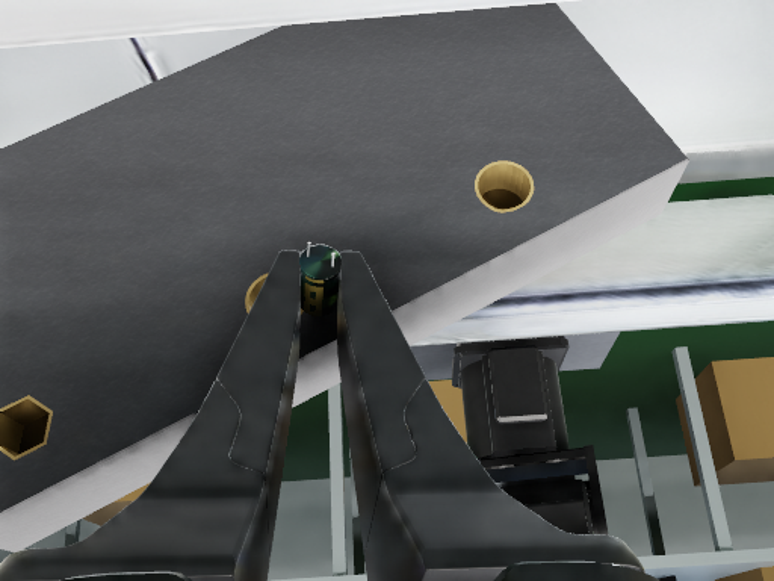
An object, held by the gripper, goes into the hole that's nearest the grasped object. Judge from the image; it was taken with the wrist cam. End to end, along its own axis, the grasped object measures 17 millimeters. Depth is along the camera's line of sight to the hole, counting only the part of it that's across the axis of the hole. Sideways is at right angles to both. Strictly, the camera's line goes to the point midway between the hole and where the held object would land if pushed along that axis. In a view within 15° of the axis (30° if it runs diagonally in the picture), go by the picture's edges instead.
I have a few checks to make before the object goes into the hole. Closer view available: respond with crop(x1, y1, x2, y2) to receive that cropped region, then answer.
crop(210, 200, 460, 450)
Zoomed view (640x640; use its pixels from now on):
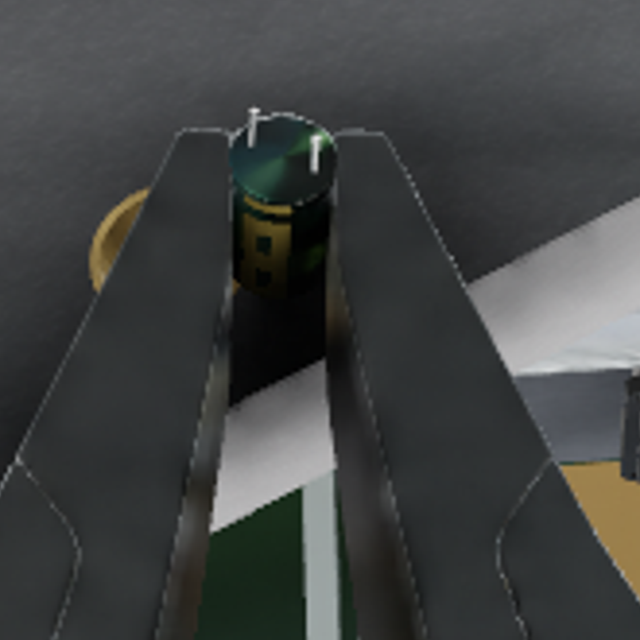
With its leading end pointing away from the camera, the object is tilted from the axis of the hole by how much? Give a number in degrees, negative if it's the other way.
-7
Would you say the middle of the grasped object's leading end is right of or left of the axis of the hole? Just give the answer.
right
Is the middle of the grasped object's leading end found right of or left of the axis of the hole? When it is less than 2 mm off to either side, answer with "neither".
right
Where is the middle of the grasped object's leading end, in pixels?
(278, 258)
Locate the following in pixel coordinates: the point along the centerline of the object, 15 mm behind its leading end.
(283, 142)
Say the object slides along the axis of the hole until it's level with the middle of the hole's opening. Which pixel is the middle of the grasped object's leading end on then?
(284, 279)
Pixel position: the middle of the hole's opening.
(168, 257)
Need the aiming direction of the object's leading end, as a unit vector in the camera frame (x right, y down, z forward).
[-0.10, 0.57, 0.82]
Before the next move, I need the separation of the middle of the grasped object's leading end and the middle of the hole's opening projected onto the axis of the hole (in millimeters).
4.2 mm
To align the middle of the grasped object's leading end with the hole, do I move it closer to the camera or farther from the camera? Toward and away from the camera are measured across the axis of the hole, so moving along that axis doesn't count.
farther
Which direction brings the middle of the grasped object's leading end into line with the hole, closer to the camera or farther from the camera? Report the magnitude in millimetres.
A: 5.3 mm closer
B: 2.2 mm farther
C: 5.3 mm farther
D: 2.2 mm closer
C
